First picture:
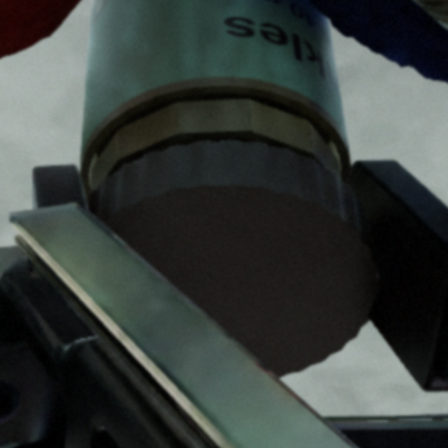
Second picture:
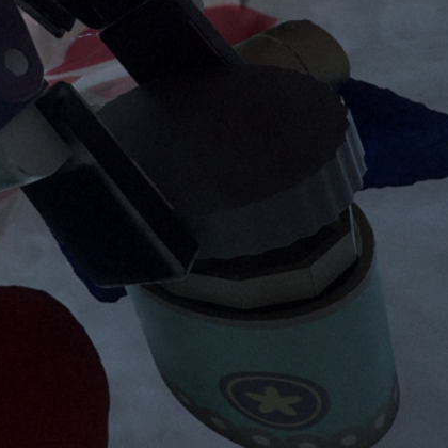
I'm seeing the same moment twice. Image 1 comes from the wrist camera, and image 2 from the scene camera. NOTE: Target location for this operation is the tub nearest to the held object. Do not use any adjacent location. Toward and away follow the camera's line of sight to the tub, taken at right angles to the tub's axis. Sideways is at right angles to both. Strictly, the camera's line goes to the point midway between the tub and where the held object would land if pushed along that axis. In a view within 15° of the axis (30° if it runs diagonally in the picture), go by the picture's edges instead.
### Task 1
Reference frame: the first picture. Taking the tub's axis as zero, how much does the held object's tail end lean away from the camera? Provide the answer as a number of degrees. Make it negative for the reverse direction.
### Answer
-6.3
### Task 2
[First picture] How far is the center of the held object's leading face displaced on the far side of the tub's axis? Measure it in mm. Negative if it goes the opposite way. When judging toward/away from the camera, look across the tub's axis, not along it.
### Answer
-0.5
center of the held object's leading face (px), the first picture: (216, 251)
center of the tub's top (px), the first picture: (213, 217)
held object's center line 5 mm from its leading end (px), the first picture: (217, 273)
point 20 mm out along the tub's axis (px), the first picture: (217, 314)
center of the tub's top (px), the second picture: (213, 196)
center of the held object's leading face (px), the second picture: (202, 167)
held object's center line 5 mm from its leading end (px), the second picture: (193, 148)
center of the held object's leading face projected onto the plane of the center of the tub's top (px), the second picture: (210, 195)
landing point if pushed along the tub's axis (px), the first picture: (215, 215)
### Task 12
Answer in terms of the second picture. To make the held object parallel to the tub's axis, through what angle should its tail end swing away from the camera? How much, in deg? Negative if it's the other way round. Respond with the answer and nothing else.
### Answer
-1.2
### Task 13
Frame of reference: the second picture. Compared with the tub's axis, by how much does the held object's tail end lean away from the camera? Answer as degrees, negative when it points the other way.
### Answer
+1.2
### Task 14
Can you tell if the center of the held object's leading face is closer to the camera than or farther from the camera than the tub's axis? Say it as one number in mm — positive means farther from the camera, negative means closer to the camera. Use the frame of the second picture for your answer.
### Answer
+0.4
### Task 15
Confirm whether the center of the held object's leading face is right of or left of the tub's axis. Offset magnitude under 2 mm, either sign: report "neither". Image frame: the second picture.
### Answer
neither
